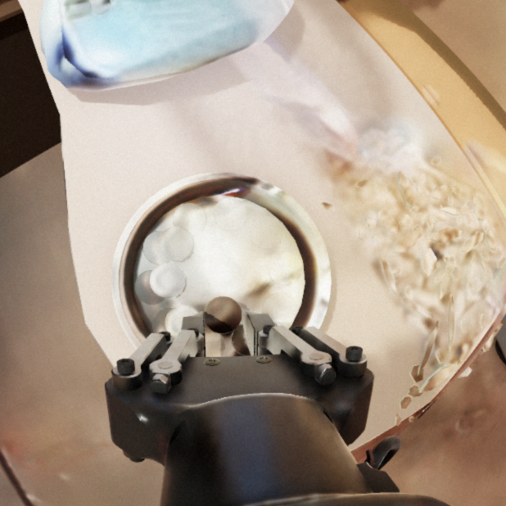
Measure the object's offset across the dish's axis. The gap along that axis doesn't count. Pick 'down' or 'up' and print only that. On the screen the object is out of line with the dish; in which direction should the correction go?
up
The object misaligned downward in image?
Yes
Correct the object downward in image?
No
